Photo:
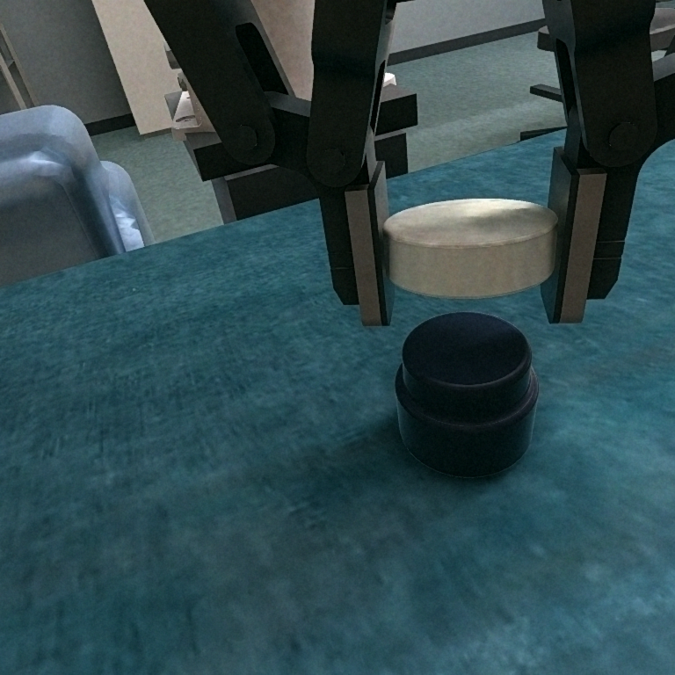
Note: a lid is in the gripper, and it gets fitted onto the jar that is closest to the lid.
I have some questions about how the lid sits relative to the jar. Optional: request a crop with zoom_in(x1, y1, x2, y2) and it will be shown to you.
zoom_in(380, 120, 640, 380)
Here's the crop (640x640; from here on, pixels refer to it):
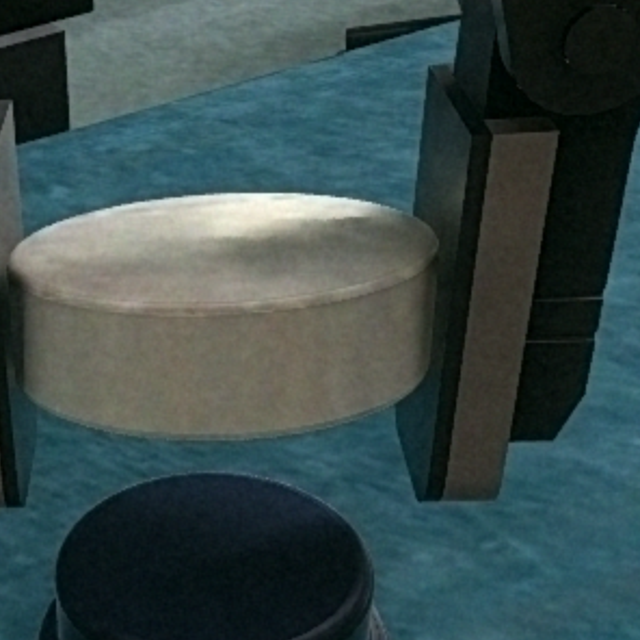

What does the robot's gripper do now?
Swing the lid's tail end 11.3 degrees towards the camera, pivoting on its bottom. Shift the lid 0.002 m towards the camera. Then push it straight on.

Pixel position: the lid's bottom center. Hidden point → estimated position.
[214, 364]

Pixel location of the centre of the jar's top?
[210, 556]

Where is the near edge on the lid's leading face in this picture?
[212, 443]

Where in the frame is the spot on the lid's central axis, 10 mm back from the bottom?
[214, 266]

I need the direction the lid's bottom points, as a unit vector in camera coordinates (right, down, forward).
[0.11, 0.89, 0.45]

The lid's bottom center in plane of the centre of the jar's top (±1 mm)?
no

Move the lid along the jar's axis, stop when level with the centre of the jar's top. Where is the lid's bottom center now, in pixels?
[211, 545]

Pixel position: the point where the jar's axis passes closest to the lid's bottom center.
[213, 374]

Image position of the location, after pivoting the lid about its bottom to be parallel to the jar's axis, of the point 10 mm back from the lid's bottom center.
[215, 273]
